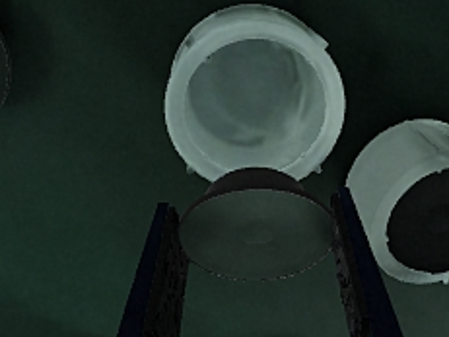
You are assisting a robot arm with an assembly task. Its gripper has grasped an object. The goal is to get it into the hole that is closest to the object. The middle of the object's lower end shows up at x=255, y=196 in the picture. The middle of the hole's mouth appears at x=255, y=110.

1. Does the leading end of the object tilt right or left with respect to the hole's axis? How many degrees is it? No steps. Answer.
Right, 4°
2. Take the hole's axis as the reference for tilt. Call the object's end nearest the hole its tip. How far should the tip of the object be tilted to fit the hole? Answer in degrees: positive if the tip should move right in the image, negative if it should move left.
-4°
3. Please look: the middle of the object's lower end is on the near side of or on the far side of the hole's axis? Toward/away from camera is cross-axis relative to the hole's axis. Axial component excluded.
Far side
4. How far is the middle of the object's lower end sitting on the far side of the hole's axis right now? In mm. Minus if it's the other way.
30
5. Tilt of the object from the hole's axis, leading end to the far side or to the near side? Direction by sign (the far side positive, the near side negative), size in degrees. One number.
-21
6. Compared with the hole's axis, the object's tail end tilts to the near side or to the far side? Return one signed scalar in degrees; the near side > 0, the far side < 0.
-21
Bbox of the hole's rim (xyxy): [183, 39, 327, 176]
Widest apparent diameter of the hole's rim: 144 px
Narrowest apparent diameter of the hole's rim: 136 px
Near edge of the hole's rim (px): x=246, y=39
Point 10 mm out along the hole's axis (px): x=257, y=119
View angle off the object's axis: 49°
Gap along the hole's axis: 5 mm
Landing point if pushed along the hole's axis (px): x=254, y=190
